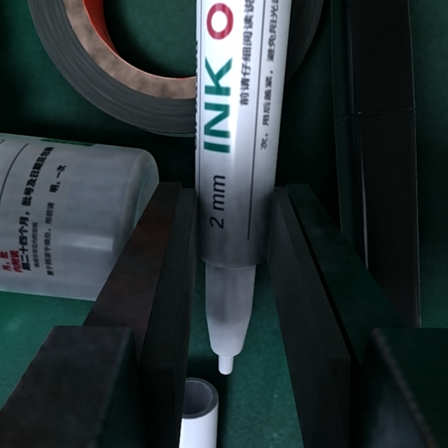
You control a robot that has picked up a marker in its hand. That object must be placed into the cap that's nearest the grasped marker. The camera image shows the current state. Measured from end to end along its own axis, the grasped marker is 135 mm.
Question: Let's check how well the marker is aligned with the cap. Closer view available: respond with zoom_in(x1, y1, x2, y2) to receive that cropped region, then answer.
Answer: zoom_in(100, 178, 370, 448)
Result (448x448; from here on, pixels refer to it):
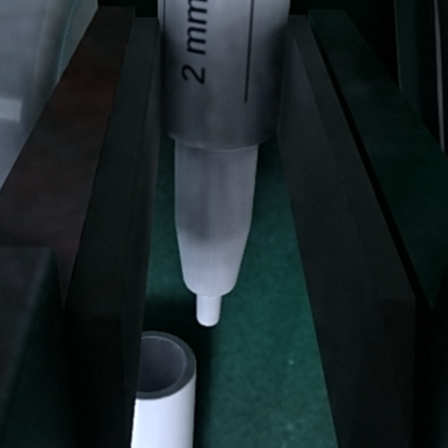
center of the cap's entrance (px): (149, 362)
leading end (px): (207, 323)
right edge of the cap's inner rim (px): (185, 363)
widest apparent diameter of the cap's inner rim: 72 px
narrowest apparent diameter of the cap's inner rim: 53 px
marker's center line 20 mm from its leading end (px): (213, 205)
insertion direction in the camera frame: [-0.03, 0.95, 0.32]
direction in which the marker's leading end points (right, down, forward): [-0.04, 0.92, 0.39]
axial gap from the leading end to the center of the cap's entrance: 13 mm
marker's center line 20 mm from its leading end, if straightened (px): (212, 198)
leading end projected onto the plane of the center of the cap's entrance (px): (205, 393)

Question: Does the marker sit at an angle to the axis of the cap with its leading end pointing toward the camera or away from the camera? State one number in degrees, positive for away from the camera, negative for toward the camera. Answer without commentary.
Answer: 4

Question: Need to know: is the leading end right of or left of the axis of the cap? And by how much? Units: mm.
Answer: right, 9 mm

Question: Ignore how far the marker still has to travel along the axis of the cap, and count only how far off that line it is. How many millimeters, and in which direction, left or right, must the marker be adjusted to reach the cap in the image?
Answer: 9 mm, left

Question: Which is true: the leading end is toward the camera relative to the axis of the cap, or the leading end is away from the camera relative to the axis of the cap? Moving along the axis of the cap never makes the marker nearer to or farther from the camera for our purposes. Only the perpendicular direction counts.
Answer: toward

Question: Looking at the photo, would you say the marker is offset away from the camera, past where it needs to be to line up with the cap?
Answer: No
